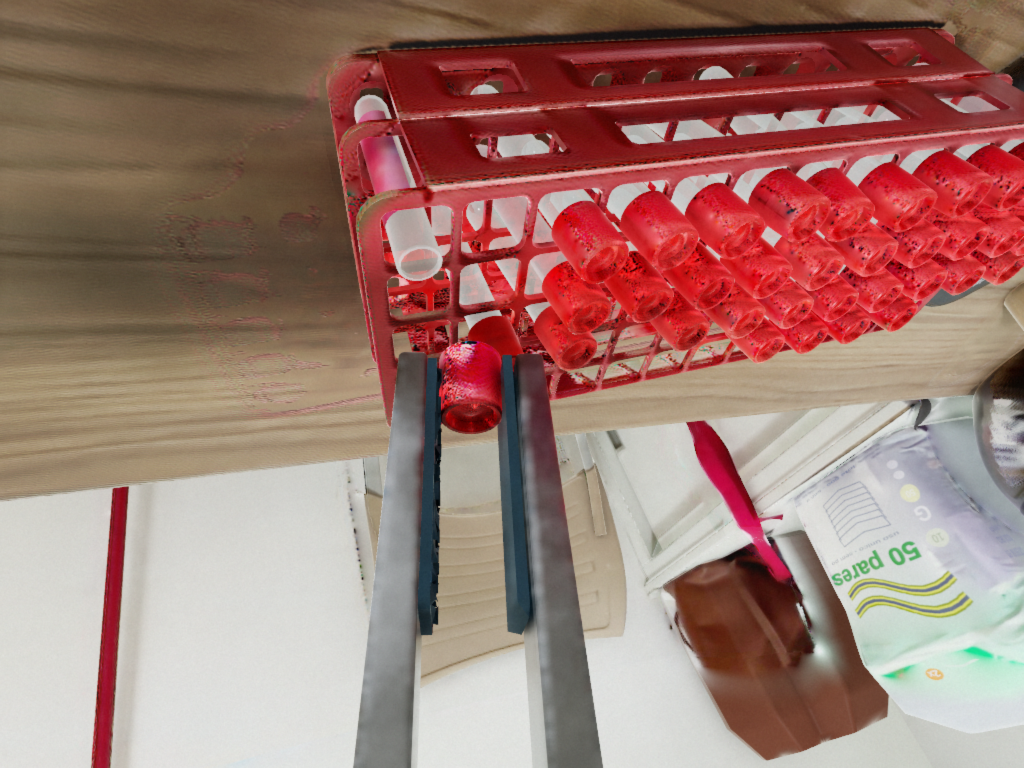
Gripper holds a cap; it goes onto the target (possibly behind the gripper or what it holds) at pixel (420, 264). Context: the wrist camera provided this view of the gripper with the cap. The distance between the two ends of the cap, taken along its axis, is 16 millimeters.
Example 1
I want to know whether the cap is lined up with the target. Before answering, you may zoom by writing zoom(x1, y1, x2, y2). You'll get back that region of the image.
zoom(280, 170, 570, 460)
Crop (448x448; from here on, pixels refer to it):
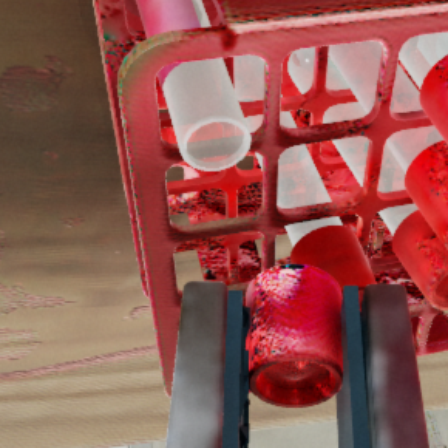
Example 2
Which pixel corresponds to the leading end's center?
(294, 294)
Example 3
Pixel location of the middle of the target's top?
(216, 145)
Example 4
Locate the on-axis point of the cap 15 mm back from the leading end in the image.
(295, 375)
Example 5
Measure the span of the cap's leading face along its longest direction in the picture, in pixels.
95 px
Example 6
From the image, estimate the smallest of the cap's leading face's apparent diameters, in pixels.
60 px
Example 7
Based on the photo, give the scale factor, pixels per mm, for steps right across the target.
6.4
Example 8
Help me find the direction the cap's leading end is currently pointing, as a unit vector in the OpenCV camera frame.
[-0.06, -0.80, 0.60]
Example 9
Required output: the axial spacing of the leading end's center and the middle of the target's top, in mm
24.3 mm
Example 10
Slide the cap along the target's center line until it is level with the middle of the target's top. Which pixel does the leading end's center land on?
(256, 182)
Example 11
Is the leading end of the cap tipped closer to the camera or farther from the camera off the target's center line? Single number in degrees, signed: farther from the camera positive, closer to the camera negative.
4
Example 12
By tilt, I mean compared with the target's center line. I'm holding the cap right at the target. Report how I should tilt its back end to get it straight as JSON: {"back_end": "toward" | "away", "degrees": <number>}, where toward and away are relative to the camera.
{"back_end": "away", "degrees": 4}
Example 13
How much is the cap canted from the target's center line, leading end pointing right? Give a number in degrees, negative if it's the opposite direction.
14
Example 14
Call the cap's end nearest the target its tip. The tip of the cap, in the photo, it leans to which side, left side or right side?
right
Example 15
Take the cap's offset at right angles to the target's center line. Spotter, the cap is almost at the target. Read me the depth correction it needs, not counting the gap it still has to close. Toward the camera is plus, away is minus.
+10.5 mm
